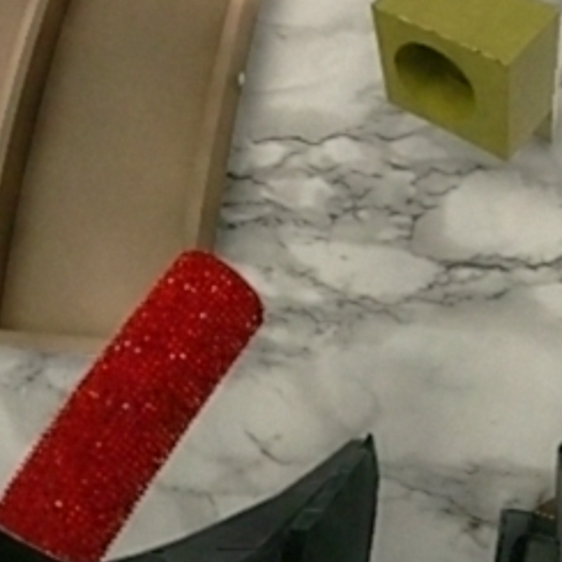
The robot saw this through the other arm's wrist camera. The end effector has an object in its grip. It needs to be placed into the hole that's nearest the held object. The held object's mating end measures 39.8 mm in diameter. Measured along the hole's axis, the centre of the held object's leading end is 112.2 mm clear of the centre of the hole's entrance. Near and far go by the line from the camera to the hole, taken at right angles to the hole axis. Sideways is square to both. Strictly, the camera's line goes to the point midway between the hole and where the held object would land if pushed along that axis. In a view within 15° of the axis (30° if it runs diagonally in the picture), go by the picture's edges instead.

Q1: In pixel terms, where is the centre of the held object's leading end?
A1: (224, 284)
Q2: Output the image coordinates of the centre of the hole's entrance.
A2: (434, 82)
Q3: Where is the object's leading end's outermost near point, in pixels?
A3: (236, 268)
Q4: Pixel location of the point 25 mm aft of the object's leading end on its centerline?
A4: (183, 337)
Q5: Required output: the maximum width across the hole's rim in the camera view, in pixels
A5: 101 px
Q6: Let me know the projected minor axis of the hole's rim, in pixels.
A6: 53 px
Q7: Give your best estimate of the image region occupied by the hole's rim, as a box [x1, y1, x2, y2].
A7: [393, 42, 476, 120]
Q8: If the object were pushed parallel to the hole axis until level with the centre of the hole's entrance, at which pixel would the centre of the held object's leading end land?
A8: (408, 78)
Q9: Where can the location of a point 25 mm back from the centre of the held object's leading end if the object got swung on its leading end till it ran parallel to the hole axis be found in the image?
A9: (181, 338)
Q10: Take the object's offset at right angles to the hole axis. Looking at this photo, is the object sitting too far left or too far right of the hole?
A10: It's sitting too far left.
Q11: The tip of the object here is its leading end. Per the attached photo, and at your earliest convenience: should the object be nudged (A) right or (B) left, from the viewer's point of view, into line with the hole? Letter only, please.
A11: A
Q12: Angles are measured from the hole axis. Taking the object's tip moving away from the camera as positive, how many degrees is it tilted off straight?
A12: 10°
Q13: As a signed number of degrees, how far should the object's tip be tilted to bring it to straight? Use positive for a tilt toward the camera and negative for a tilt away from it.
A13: +10°
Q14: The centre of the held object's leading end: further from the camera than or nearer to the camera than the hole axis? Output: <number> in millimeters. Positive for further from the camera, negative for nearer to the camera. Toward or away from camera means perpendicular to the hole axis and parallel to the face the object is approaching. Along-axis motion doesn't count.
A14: 11.6
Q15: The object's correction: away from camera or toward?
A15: Toward the camera.
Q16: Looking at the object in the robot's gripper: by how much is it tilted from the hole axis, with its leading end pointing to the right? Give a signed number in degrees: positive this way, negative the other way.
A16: -1
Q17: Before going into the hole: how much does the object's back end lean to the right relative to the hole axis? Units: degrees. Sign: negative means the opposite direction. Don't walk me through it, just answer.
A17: 1
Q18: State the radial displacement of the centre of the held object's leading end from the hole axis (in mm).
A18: 14.6 mm
